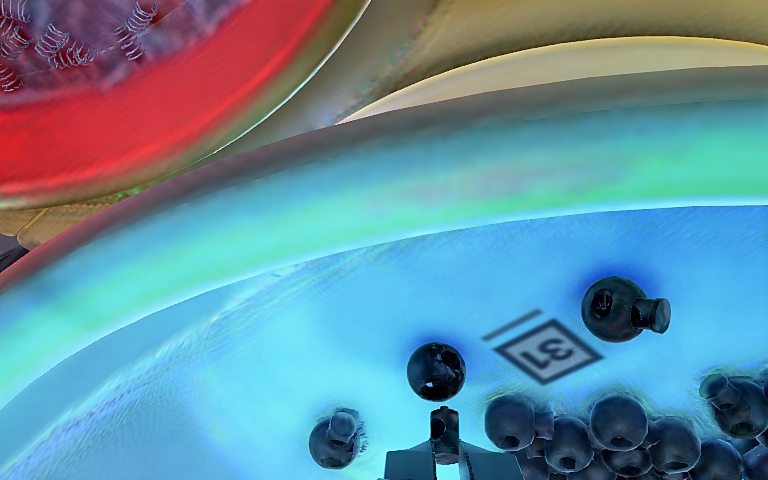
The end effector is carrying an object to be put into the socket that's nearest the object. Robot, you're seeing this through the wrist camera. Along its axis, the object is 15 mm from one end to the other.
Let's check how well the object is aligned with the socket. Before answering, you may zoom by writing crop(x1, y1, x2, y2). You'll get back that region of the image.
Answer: crop(380, 330, 530, 480)
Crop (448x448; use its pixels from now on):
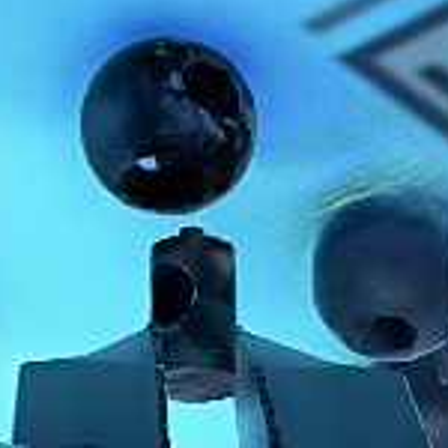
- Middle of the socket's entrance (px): [166, 182]
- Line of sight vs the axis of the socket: 56°
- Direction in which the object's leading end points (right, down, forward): [0.03, -0.81, 0.58]
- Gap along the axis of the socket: 7.5 mm
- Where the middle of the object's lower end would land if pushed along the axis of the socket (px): [193, 165]
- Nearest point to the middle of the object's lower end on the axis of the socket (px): [164, 247]
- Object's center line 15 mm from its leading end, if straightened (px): [189, 370]
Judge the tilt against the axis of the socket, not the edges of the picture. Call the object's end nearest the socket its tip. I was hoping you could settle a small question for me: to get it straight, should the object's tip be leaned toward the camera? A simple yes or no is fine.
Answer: No
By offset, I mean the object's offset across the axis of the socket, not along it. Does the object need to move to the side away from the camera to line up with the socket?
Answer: Yes
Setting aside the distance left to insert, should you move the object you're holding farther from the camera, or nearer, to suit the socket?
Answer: Farther
